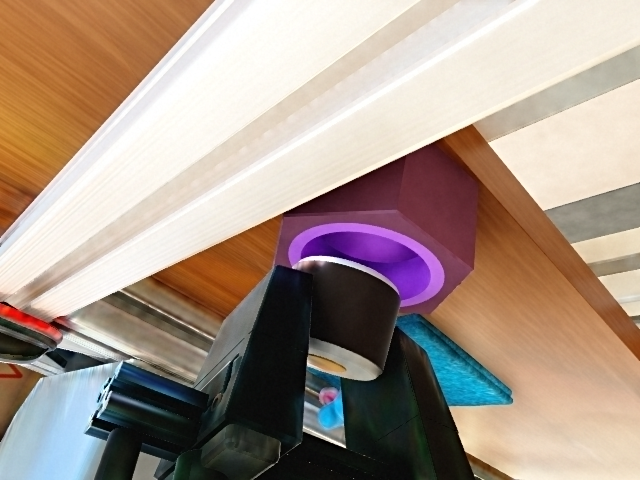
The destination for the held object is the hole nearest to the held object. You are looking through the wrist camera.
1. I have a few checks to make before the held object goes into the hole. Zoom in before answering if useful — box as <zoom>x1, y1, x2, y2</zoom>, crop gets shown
<zoom>180, 140, 490, 450</zoom>
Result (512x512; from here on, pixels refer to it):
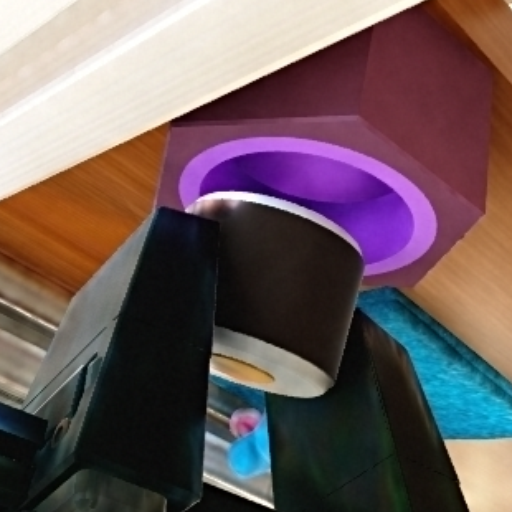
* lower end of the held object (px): (277, 230)
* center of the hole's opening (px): (304, 215)
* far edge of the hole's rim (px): (292, 262)
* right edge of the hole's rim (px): (411, 238)
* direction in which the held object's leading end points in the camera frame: [0.31, -0.86, 0.40]
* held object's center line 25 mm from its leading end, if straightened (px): (247, 367)
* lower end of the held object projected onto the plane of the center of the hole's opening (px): (281, 210)

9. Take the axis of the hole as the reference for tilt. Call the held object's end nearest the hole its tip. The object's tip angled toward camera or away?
toward

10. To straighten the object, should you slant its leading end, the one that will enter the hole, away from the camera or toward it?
away

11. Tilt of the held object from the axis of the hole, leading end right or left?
right

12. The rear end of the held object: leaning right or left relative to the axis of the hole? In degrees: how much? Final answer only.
left, 5 degrees
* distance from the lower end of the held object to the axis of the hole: 4.0 mm
